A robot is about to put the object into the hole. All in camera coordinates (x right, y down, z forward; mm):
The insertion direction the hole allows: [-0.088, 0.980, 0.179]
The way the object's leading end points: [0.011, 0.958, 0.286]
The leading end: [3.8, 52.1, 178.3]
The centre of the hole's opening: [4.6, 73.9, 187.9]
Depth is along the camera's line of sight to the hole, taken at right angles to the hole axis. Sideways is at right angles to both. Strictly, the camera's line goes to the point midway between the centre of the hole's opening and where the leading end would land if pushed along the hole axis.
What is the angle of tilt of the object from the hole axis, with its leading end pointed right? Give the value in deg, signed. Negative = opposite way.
5
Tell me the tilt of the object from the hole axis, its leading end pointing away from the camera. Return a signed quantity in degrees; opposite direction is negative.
7
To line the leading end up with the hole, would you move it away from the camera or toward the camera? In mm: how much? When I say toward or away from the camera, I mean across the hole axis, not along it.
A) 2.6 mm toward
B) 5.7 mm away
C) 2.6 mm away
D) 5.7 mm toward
B
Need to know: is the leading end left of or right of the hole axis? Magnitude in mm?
Left, 2.5 mm
